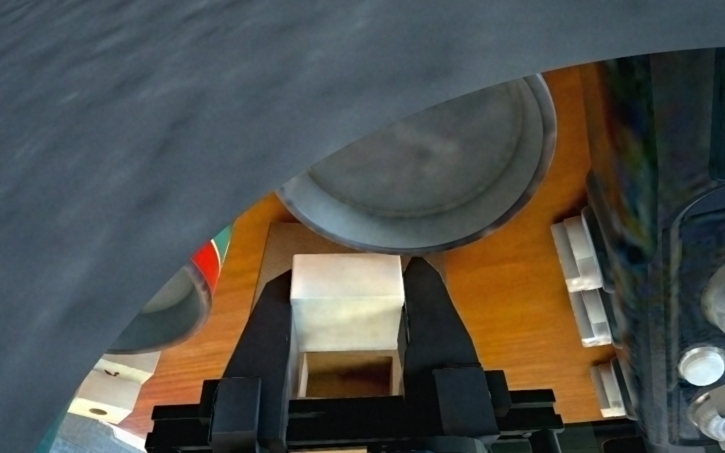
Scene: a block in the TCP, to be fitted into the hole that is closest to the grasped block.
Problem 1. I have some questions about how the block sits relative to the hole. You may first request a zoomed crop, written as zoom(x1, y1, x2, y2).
zoom(240, 240, 450, 450)
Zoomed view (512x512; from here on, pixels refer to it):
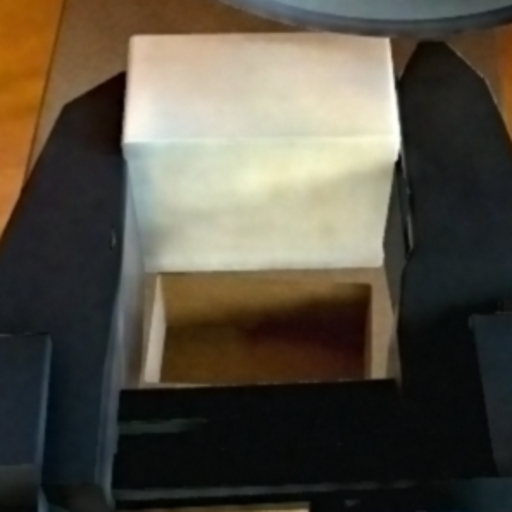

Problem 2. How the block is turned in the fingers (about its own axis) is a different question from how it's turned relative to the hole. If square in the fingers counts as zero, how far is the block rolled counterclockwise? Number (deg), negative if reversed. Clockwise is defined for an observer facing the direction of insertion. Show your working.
Across its leading end, its midline runs from [144, 220] to [377, 215]
Square in the fingers, that would run from [144, 221] to [377, 213]
So it's rolled about 1° clockwise
Answer: -1

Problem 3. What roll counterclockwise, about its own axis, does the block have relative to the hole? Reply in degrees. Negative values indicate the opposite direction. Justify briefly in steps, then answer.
Across its leading end, its midline runs from [144, 220] to [377, 215]
Matched to the hole, that would run from [145, 212] to [378, 223]
So it's rolled about 5° counterclockwise
Answer: 5

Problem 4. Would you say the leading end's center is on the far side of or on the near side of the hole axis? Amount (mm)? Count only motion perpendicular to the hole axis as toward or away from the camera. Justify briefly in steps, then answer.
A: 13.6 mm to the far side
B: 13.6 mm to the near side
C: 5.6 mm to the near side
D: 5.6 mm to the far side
Leading end at [261, 217], hole at [261, 331]
Gap along the axis ≈ 22.5 mm
Pushed straight in, it lands at [262, 294]
Its miss has a component of 36.5 px to the far side
Scale that way ≈ 6.54 px/mm
Offset = 36.5 / 6.54 = 5.6 mm
Answer: D

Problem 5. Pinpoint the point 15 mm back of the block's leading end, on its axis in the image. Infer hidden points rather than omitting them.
[261, 154]

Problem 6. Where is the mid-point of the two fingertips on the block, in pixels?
[259, 99]

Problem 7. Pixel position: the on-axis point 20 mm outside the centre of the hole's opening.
[260, 265]

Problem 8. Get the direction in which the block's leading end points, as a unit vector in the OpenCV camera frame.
[-0.02, 0.67, 0.74]

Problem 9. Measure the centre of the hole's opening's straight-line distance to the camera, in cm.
17.8 cm

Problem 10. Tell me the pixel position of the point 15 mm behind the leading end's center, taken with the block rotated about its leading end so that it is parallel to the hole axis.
[261, 156]

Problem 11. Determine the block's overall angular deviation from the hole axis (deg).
1°
